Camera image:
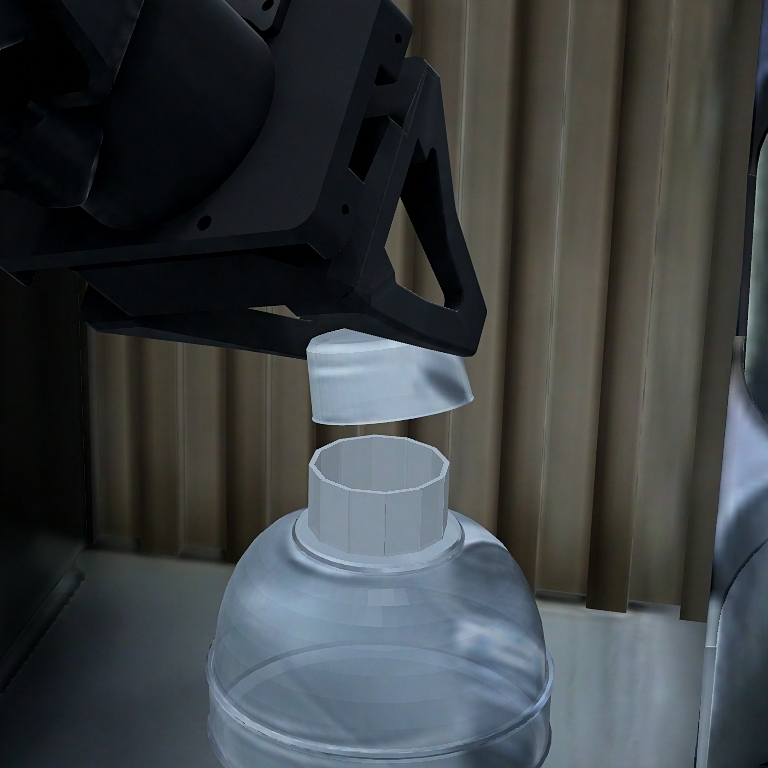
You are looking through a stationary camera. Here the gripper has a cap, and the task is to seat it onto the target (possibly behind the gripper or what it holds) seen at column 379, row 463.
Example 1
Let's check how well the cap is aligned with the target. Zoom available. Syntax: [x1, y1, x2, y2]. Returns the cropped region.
[230, 270, 480, 520]
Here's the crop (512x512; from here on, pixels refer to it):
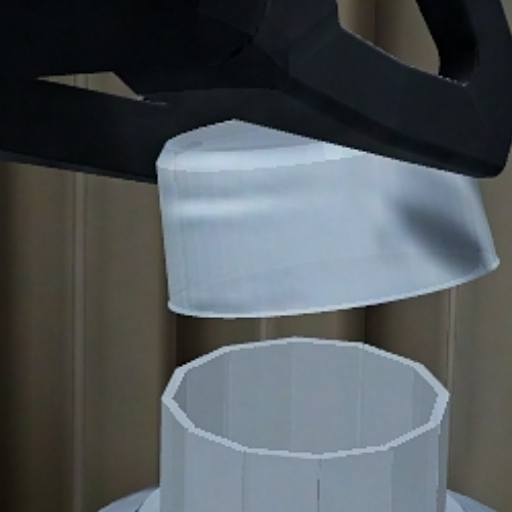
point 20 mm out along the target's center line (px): (309, 249)
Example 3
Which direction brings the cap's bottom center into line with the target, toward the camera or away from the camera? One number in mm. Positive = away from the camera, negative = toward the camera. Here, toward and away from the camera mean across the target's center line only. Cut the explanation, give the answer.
-12.8
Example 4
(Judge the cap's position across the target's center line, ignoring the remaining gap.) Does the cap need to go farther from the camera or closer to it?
Closer to the camera, by 12.8 mm.
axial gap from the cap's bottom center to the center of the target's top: 10.2 mm
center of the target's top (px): (305, 395)
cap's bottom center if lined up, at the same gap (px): (307, 321)
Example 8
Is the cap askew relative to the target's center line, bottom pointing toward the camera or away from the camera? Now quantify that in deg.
toward, 14°
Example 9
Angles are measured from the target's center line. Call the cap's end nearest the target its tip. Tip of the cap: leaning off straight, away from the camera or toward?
Toward
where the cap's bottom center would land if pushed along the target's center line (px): (331, 354)
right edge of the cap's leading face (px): (499, 260)
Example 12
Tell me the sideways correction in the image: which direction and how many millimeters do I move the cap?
Left, 3.2 mm
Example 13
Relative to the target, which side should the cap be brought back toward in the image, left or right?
Left
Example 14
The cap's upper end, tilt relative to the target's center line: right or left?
left
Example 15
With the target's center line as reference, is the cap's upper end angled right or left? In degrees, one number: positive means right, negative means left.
-9
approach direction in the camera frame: [-0.02, 0.92, 0.38]
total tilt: 16°
